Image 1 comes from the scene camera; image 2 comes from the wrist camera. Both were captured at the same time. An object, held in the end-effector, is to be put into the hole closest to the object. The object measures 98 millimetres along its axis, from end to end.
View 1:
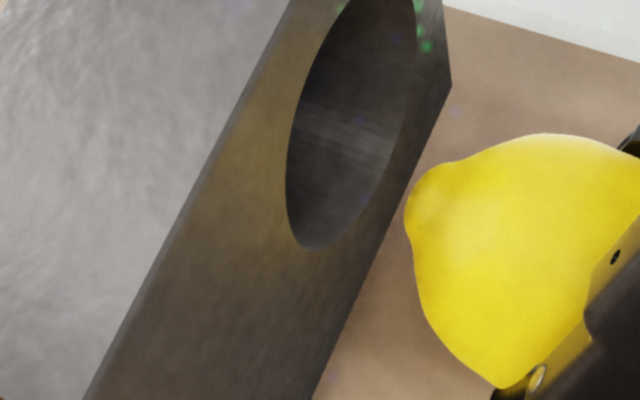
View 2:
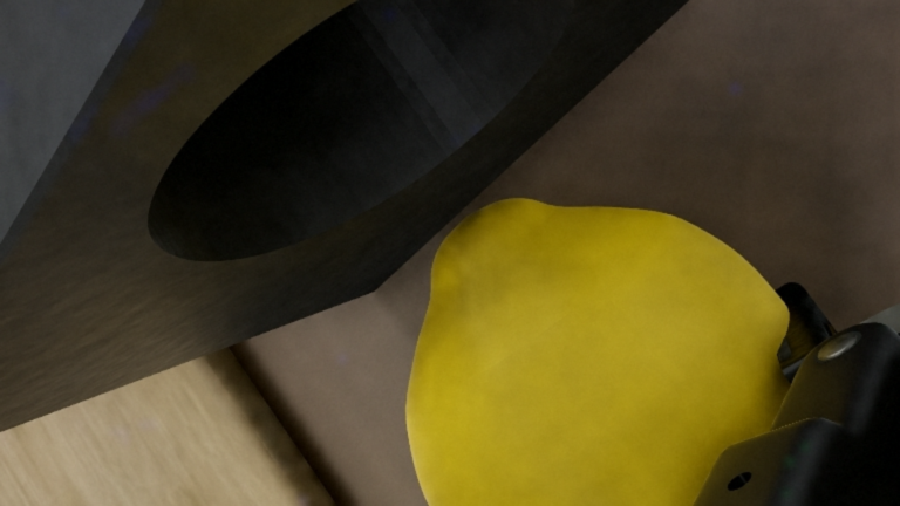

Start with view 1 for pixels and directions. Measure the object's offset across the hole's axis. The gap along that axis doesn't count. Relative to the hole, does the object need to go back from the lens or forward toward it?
Forward toward the lens, 13.5 mm.
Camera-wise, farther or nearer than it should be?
Farther
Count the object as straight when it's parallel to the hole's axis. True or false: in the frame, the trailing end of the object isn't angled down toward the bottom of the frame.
False
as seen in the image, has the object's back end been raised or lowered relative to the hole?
it's been lowered.
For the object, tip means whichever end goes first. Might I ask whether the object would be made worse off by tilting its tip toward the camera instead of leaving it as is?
Yes
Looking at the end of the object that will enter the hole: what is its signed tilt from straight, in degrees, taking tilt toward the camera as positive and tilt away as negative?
9°
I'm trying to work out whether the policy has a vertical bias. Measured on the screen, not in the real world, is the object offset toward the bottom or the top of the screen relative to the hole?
Bottom
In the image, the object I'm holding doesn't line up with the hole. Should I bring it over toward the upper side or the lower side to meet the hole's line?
upper
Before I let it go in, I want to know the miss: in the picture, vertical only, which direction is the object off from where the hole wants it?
Down
